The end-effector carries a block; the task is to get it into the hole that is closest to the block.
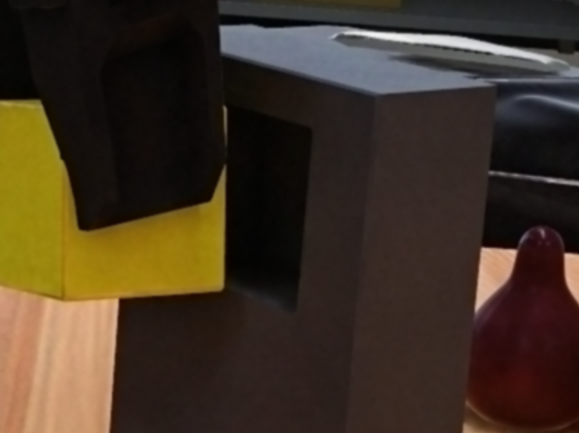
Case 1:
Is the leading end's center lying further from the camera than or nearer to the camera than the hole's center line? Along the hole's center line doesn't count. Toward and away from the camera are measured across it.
Further

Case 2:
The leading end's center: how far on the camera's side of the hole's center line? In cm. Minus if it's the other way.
-0.9

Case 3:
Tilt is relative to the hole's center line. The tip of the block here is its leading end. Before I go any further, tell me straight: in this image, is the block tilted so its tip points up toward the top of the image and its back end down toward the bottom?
No

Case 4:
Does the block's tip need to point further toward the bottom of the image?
No

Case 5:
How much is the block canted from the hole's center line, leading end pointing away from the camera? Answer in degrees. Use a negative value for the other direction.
-7.8

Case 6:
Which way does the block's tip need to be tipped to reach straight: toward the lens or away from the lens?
Away from the lens, by 7.8°.

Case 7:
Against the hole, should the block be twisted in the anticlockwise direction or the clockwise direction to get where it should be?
clockwise

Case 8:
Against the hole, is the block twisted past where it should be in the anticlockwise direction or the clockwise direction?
anticlockwise
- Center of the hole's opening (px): (245, 202)
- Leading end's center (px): (181, 191)
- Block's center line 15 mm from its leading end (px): (101, 194)
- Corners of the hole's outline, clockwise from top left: (196, 94), (312, 128), (296, 315), (183, 271)
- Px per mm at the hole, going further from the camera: 4.0
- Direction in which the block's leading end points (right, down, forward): [0.85, -0.02, 0.52]
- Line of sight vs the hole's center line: 49.7°
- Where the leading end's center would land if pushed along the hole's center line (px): (210, 188)
